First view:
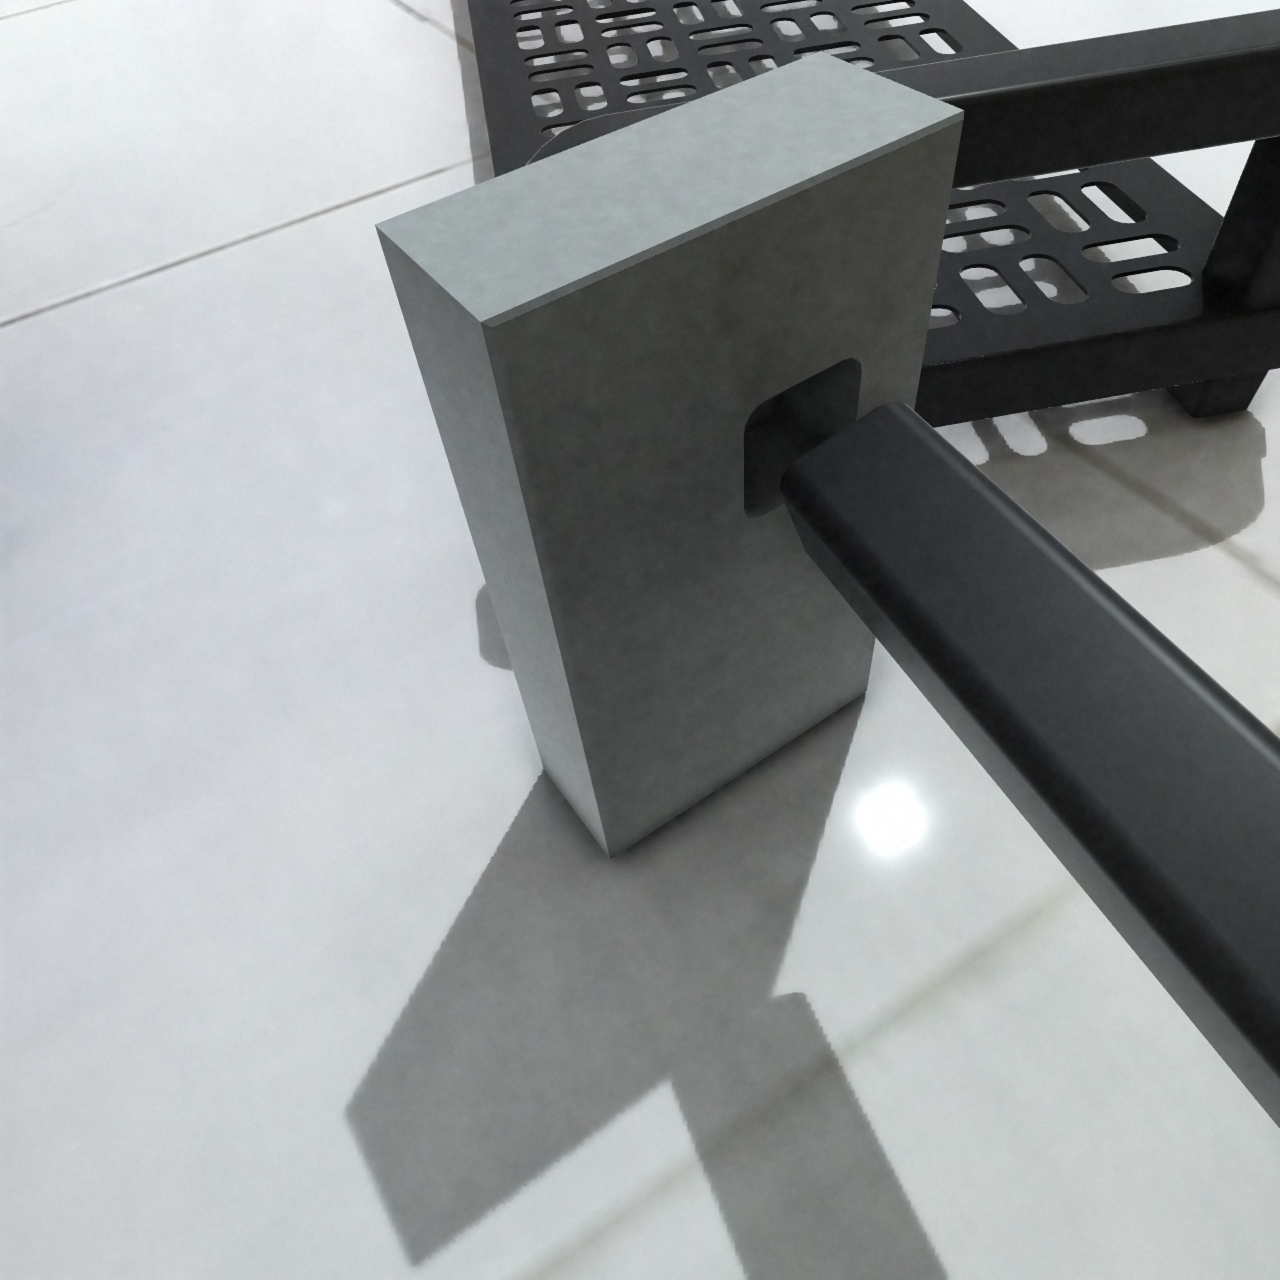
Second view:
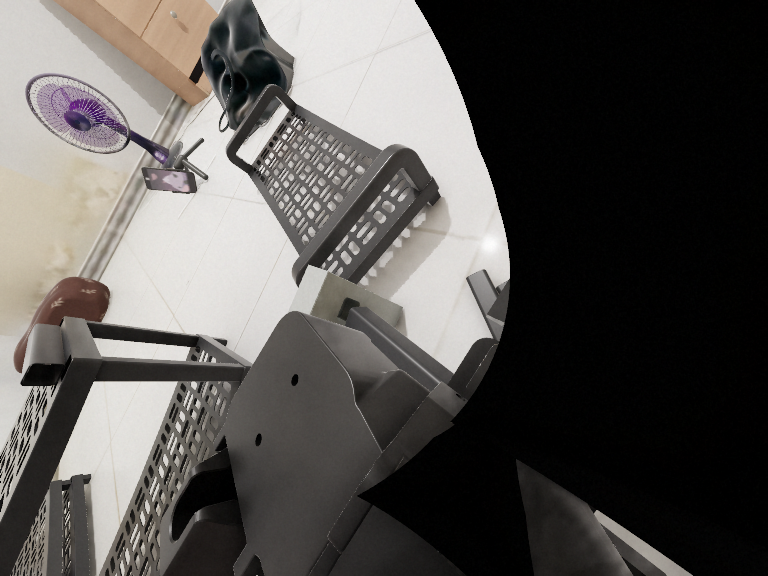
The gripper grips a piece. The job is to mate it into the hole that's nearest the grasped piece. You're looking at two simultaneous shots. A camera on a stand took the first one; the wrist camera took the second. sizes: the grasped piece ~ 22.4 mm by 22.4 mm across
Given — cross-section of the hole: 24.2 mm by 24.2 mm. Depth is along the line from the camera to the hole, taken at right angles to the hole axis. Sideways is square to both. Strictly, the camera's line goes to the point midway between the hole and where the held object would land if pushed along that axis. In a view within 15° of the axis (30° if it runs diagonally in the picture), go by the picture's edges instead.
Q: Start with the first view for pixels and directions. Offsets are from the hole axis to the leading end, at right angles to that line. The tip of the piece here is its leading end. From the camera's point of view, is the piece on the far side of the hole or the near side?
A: The near side
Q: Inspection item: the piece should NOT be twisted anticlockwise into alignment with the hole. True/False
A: True
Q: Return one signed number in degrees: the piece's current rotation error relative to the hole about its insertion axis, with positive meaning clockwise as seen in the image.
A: -18
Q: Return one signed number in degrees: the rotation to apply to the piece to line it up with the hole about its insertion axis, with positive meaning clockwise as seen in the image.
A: 18
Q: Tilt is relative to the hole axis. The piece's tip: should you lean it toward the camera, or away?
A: toward
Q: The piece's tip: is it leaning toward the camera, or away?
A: away
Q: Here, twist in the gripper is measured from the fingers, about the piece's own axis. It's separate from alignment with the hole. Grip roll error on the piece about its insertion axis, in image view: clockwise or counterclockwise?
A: counterclockwise
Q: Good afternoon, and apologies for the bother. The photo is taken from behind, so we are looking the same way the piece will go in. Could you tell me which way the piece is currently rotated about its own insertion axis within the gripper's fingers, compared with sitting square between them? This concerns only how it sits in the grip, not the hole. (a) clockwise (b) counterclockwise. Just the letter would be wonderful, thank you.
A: b
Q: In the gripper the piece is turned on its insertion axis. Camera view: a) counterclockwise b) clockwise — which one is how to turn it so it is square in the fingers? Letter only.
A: b
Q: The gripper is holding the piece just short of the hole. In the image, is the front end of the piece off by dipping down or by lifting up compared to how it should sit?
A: up
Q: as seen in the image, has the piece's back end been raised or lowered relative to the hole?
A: it's been lowered.
